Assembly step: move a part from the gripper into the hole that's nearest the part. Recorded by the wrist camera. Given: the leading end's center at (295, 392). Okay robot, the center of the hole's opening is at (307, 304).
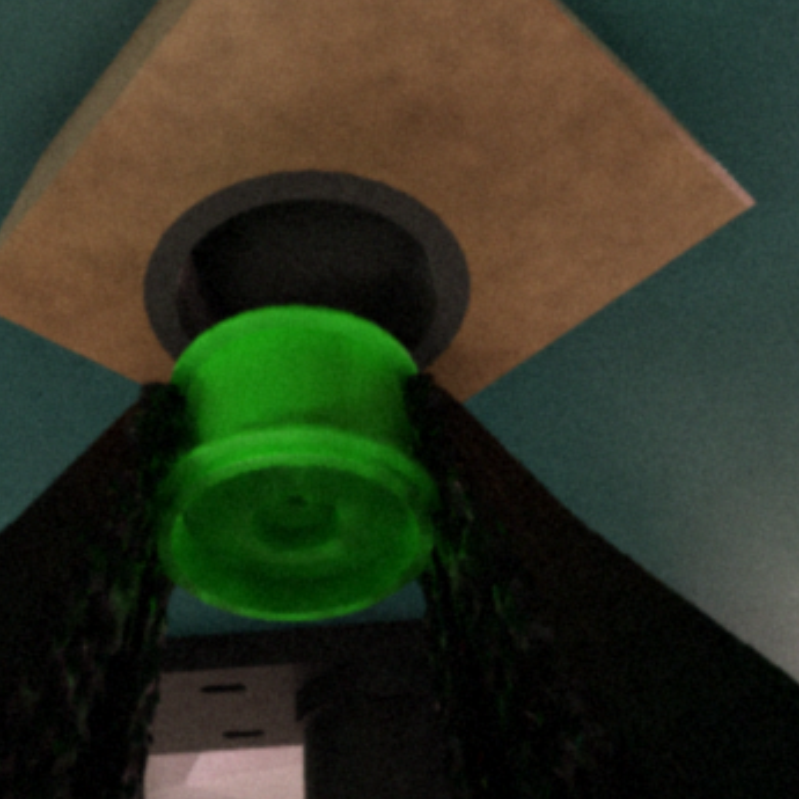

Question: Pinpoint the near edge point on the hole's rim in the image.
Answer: (307, 198)

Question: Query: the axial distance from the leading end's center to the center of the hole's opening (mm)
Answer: 6.1 mm

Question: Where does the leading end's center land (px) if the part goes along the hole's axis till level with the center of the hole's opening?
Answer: (295, 357)

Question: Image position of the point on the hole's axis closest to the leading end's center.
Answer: (308, 338)

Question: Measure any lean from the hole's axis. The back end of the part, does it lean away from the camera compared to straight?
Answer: No

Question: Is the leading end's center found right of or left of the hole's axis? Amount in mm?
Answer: left, 1.9 mm

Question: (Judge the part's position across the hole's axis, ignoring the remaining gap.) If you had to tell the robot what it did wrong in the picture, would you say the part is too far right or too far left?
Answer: I'd say it's too far left.

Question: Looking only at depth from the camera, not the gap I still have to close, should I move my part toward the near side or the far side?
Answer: Toward the near side.

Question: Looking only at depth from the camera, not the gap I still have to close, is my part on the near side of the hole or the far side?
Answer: It's on the far side.
